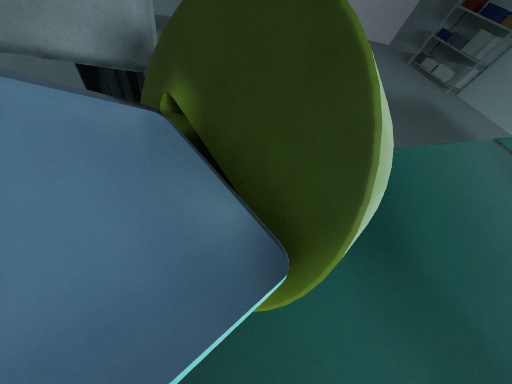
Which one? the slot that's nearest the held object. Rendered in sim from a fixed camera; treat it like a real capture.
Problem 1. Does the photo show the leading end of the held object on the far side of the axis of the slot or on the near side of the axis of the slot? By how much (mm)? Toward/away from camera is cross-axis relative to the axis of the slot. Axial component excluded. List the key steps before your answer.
Leading end at (210, 173), slot at (199, 154)
Gap along the axis ≈ 7.7 mm
Pushed straight in, it lands at (227, 173)
Its miss has a component of 28.1 px to the near side
Scale that way ≈ 1.71 px/mm
Offset = 28.1 / 1.71 = 16.4 mm
Answer: near side, 16.4 mm
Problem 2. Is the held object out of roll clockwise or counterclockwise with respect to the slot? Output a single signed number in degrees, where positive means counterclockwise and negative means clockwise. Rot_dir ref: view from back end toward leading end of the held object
8
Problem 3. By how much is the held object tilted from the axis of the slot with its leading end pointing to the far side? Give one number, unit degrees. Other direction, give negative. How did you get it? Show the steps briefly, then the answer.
Leading end at (210, 173)
30 mm back along its center line: (93, 176)
If it were straight, that would be at (92, 175)
The difference has a component of 0.7 px to the near side
At about 1.38 px/mm, that's 0.7 / 1.38 = 0.5 mm
Its back end leans asin(0.5 / 30) = 1° that way, so its leading end points to the far side
Answer: 1
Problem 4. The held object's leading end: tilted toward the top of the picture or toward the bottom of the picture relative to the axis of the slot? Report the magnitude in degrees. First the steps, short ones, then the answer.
Leading end at (210, 173)
30 mm back along its center line: (93, 176)
If it were straight, that would be at (92, 175)
The difference has a component of 1.2 px toward the bottom of the picture
At about 4.92 px/mm, that's 1.2 / 4.92 = 0.2 mm
Its back end leans asin(0.2 / 30) = 0° that way
Answer: 0°
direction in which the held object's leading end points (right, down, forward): [0.60, -0.10, 0.79]
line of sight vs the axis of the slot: 54°
